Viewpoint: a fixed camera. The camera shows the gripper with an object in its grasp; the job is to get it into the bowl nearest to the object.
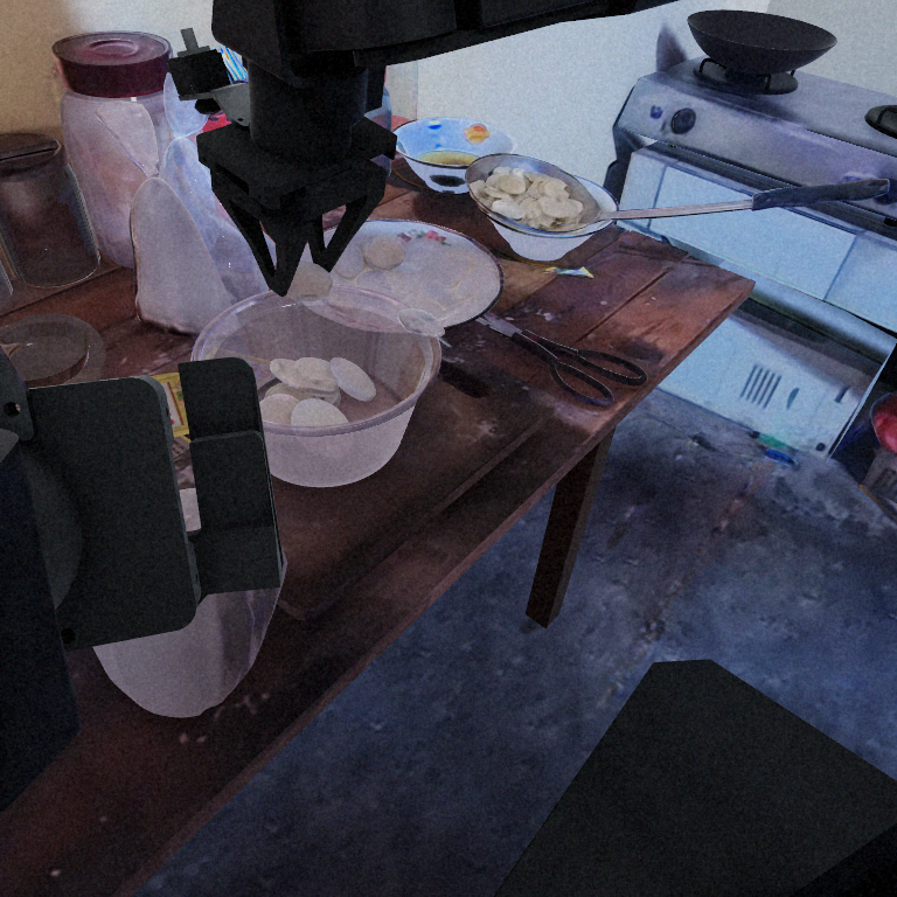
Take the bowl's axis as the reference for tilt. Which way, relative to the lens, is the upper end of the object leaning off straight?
Toward the lens
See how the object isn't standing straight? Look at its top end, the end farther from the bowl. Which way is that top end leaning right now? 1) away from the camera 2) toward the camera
2
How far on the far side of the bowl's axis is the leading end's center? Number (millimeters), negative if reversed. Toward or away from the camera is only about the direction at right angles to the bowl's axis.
7.3
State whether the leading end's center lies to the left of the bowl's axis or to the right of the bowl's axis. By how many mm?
Left, 7.3 mm
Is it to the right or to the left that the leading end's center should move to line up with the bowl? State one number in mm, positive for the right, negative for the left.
7.3
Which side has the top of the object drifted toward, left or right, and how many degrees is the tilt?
Right, 8°
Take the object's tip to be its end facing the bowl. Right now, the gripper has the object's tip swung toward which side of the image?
Left
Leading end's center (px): [302, 283]
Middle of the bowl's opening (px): [318, 348]
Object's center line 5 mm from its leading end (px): [302, 277]
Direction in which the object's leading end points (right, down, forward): [-0.23, 0.62, 0.75]
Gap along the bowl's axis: 49.6 mm
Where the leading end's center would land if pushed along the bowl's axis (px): [308, 342]
